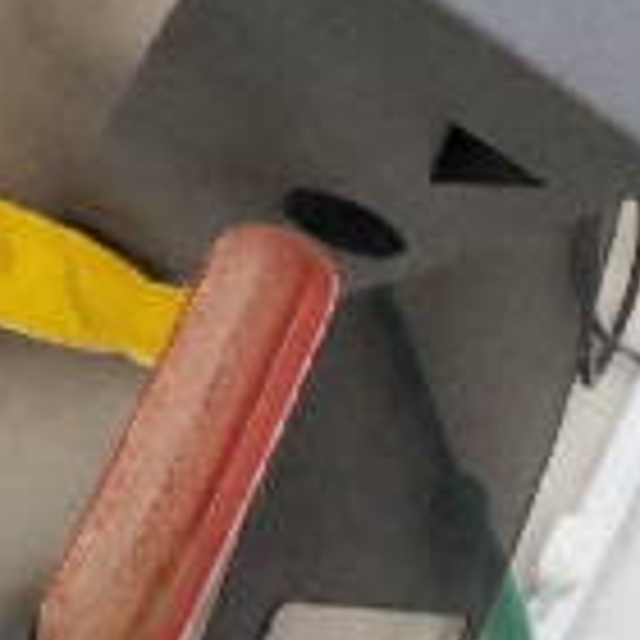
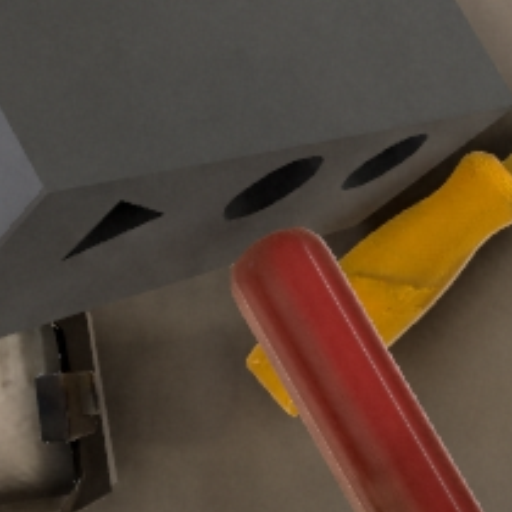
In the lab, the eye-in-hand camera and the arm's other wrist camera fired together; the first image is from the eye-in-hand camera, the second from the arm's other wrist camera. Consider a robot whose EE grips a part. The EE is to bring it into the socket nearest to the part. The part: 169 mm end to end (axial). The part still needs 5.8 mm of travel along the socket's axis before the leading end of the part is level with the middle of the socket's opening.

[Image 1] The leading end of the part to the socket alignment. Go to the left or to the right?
right

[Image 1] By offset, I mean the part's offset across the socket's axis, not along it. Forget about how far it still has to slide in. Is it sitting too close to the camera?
Yes
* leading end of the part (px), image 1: (289, 237)
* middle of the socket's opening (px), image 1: (341, 225)
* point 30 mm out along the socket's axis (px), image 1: (256, 417)
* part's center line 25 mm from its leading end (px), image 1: (215, 402)
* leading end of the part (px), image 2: (262, 239)
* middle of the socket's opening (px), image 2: (272, 188)
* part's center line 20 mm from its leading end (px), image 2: (322, 343)
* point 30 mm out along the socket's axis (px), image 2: (364, 348)
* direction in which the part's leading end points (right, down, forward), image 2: [-0.50, -0.86, 0.10]
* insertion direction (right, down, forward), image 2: [-0.49, -0.87, 0.09]
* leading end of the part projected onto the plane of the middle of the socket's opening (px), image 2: (245, 210)
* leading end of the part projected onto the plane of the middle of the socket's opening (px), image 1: (305, 202)

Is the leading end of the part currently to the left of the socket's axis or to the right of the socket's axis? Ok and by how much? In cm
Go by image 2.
0.57 cm left
